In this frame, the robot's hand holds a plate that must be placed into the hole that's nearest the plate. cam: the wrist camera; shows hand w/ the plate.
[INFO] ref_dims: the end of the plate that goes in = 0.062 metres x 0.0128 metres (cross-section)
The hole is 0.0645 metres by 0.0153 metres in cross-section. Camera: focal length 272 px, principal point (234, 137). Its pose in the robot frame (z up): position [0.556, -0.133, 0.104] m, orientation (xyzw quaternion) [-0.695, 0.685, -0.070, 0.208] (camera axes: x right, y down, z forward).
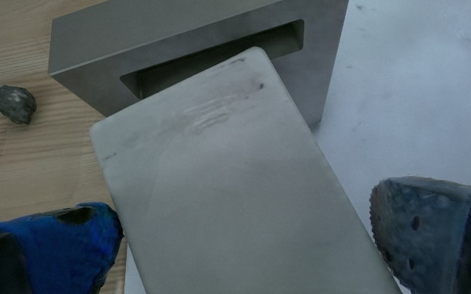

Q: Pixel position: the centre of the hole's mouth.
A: (214, 62)
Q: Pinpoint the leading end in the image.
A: (178, 89)
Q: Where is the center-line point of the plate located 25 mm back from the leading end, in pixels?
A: (208, 155)
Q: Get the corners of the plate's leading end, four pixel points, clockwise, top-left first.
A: (84, 124), (258, 40), (258, 59), (106, 133)
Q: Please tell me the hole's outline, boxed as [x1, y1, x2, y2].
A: [116, 17, 304, 100]
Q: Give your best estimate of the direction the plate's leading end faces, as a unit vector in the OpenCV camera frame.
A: [-0.43, -0.87, 0.22]
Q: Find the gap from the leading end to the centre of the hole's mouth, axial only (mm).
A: 7.9 mm
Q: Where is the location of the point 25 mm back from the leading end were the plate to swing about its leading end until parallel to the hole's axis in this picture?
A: (188, 157)
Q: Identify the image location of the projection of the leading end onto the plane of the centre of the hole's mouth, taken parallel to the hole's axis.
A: (175, 71)
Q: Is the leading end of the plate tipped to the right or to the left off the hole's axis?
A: left
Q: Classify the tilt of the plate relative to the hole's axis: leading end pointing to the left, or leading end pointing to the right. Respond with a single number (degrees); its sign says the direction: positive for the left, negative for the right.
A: 13
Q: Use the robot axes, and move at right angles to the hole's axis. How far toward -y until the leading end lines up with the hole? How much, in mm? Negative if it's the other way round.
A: 13.4
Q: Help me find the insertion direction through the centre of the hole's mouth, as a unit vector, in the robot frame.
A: [0.96, 0.27, 0.00]
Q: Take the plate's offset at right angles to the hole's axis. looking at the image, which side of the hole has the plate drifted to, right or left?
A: left
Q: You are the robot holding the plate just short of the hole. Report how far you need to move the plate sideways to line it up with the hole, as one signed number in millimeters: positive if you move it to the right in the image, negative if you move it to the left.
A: +14.0 mm
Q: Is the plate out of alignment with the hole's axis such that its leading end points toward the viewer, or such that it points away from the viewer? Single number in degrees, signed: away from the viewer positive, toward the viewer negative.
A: -10
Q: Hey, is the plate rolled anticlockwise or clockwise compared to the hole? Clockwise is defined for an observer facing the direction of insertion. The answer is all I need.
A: clockwise
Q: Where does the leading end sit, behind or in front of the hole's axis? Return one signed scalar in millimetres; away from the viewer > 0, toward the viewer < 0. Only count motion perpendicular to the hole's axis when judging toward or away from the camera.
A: 1.1
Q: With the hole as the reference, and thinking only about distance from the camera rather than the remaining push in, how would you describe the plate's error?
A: Further from the camera than the target
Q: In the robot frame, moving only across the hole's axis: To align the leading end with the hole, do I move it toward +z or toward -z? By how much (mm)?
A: -z, 1.6 mm
